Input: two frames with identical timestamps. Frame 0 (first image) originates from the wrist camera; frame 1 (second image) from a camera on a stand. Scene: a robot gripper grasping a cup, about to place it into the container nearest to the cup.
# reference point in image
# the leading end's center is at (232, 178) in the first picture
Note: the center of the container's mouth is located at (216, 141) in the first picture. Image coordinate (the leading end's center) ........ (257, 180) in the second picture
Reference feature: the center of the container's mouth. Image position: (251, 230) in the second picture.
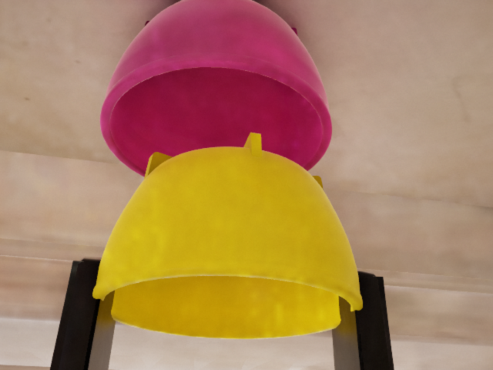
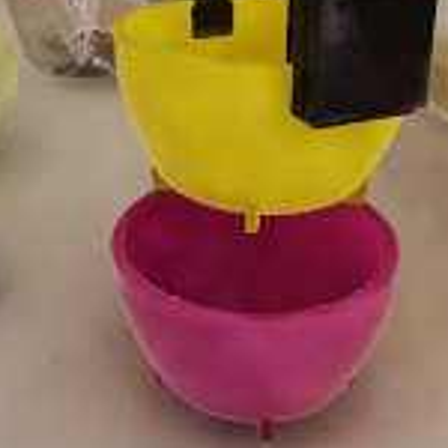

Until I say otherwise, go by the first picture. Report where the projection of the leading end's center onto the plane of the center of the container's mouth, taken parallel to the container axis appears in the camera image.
(233, 149)

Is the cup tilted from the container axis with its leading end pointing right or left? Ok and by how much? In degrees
right, 1°

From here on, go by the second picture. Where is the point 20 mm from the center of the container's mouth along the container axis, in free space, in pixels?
(251, 142)

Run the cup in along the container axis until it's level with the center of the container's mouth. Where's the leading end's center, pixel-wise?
(257, 217)

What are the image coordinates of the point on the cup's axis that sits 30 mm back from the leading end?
(263, 43)

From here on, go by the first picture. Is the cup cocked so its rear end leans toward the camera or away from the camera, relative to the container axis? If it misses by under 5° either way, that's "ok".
ok

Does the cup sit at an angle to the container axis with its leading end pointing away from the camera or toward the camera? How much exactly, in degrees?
toward, 1°

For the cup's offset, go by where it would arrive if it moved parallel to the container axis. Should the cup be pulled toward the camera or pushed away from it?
pulled

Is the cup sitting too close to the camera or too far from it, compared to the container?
Too far

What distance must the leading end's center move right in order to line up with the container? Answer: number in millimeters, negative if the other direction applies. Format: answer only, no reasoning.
-4

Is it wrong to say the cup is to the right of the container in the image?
No

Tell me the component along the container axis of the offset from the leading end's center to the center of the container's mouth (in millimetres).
9 mm

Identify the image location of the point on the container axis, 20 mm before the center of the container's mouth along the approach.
(213, 210)

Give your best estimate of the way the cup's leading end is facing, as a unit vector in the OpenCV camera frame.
[0.02, -0.88, 0.47]

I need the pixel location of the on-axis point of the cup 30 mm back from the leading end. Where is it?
(228, 294)
